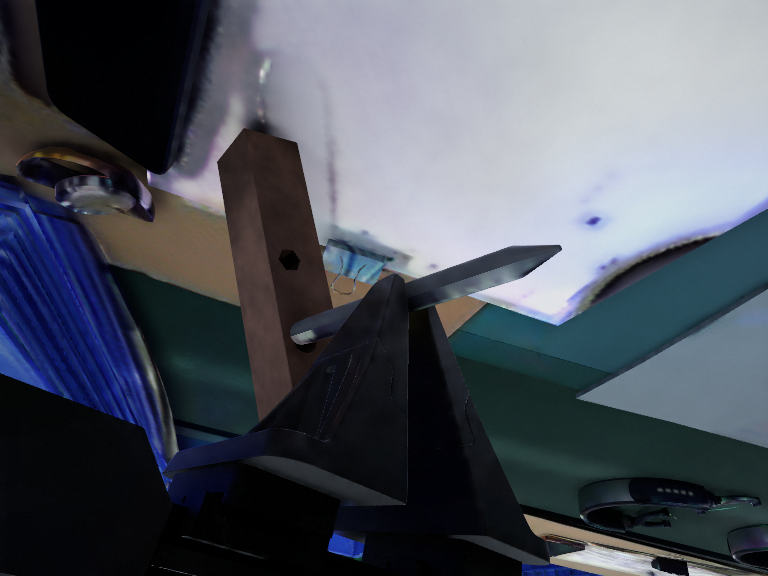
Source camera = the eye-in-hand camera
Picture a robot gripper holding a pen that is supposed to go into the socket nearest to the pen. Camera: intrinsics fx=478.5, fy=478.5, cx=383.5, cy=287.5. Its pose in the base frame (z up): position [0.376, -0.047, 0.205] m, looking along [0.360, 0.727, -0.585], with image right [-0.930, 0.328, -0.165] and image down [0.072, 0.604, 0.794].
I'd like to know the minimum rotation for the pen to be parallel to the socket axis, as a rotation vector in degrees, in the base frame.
[4, -7, 1]

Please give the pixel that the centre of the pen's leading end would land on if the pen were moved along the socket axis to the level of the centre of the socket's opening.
(298, 334)

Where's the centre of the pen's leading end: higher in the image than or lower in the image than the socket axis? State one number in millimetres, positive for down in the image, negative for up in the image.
-3.6

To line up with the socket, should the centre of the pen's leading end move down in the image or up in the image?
Down

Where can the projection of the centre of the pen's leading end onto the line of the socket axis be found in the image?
(306, 339)

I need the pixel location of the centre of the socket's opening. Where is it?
(305, 339)

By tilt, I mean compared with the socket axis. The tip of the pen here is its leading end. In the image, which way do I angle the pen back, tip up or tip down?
Tip down

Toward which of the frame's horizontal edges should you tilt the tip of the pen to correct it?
Toward the bottom edge

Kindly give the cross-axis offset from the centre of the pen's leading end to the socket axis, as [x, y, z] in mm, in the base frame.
[-2.0, 3.5, 0.7]

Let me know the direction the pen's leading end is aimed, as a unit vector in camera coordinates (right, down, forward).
[-0.63, 0.24, 0.74]

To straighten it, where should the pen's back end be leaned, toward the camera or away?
It should be leaned away from the camera.

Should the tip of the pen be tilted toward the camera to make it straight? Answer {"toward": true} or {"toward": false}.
{"toward": true}

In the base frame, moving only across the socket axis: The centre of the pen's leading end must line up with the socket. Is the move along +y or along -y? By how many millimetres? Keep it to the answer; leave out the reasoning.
+y, 3.5 mm

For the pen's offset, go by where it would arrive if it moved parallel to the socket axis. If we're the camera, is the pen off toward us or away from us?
toward us

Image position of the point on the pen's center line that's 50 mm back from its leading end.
(371, 309)
